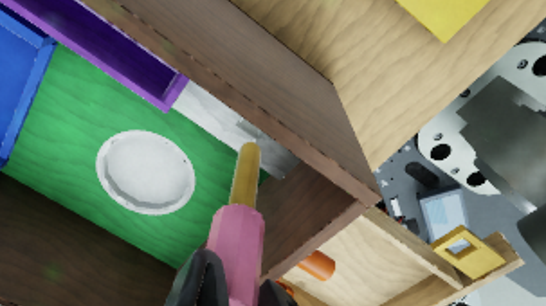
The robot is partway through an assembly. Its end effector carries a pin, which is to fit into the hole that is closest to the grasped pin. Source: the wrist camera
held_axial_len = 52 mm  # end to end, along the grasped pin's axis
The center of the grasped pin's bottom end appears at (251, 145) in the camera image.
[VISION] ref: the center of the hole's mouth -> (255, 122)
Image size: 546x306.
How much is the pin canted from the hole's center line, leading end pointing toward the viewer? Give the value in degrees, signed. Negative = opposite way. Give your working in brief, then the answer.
Leading end at (251, 145)
30 mm back along its center line: (238, 223)
If it were straight, that would be at (245, 210)
The difference has a component of 14.0 px away from the viewer
At about 3.46 px/mm, that's 14.0 / 3.46 = 4.0 mm
Its tail end leans asin(4.0 / 30) = 8° that way, so its leading end points toward the viewer
=> 8

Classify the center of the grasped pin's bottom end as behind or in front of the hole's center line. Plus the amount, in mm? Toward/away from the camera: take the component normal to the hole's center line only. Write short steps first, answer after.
Leading end at (251, 145), hole at (255, 122)
Gap along the axis ≈ 10.8 mm
Pushed straight in, it lands at (252, 129)
Its miss has a component of 6.7 px away from the viewer
Scale that way ≈ 2.92 px/mm
Offset = 6.7 / 2.92 = 2.3 mm
=> Behind, 2.3 mm

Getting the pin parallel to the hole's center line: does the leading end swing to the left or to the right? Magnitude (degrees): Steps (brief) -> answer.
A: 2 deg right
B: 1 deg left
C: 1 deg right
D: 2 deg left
Leading end at (251, 145)
30 mm back along its center line: (238, 223)
If it were straight, that would be at (245, 210)
The difference has a component of 5.5 px to the left
At about 4.49 px/mm, that's 5.5 / 4.49 = 1.2 mm
Its tail end leans asin(1.2 / 30) = 2° that way, so its leading end points to the right
=> D
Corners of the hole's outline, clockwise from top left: (253, 105), (274, 120), (258, 139), (237, 124)
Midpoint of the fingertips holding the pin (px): (225, 275)
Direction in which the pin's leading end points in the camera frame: [0.15, -0.64, 0.75]
